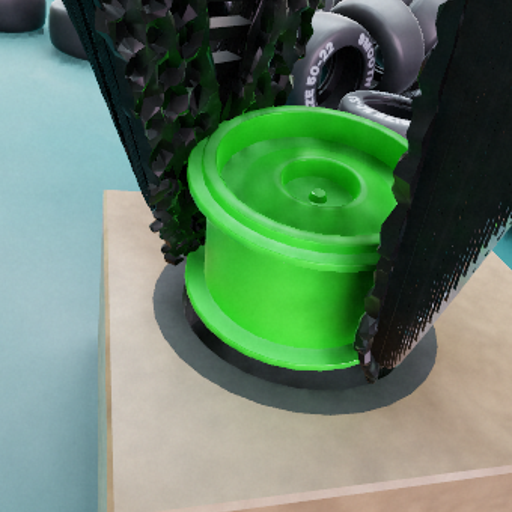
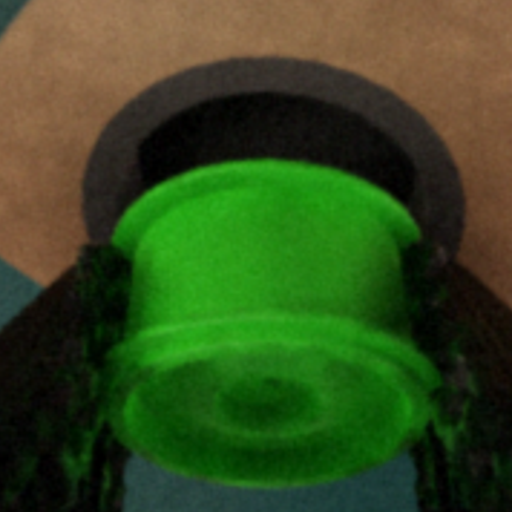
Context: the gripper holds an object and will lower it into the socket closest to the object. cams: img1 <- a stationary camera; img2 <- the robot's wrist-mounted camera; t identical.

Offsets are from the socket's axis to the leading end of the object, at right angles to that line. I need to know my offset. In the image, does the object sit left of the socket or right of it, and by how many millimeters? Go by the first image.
Left of it, 1 mm

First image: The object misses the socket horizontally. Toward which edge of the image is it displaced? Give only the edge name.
left

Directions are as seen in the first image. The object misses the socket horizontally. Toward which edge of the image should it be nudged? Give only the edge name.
right

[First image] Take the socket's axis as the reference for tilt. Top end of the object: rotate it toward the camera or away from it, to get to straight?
Away

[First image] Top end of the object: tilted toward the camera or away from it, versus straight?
Toward

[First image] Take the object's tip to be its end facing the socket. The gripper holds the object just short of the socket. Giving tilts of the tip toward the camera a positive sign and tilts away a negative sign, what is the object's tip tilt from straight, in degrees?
-11°

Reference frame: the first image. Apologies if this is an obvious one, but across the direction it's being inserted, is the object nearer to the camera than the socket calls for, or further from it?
nearer

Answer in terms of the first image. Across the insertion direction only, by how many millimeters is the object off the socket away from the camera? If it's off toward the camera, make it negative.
-1 mm

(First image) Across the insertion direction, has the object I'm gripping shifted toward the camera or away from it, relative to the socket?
It has shifted toward the camera.

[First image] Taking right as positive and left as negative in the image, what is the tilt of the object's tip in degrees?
2°
